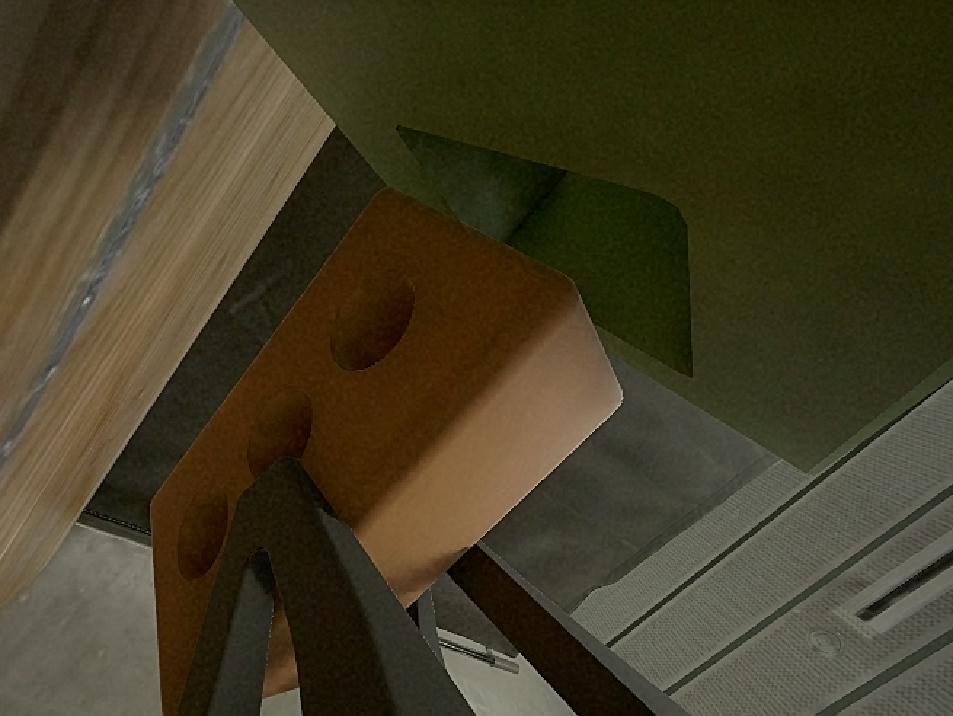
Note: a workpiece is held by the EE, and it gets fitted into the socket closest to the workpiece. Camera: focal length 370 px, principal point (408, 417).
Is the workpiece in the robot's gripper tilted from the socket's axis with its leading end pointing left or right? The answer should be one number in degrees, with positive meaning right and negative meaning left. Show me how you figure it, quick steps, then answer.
Leading end at (505, 283)
50 mm back along its center line: (353, 457)
If it were straight, that would be at (355, 458)
The difference has a component of 2.7 px left
At about 4.29 px/mm, that's 2.7 / 4.29 = 0.6 mm
Its tail end leans asin(0.6 / 50) = 1° that way, so its leading end points right
Answer: 1
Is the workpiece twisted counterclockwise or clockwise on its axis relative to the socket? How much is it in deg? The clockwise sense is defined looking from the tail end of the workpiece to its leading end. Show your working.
Across its leading end, its midline runs from (436, 241) to (611, 348)
Matched to the socket, that would run from (436, 241) to (612, 349)
So it's rolled about 1° counterclockwise
Answer: counterclockwise, 1 degree
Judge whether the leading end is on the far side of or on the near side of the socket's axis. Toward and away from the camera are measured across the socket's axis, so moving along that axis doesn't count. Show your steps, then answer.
Leading end at (505, 283), socket at (538, 249)
Gap along the axis ≈ 7.7 mm
Pushed straight in, it lands at (532, 252)
Its miss has a component of 6.5 px to the far side
Scale that way ≈ 1.68 px/mm
Offset = 6.5 / 1.68 = 3.9 mm
Answer: far side
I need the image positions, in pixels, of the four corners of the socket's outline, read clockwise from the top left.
(390, 122), (686, 202), (693, 380), (491, 264)
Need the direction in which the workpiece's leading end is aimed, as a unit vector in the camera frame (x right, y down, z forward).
[0.65, -0.73, -0.22]
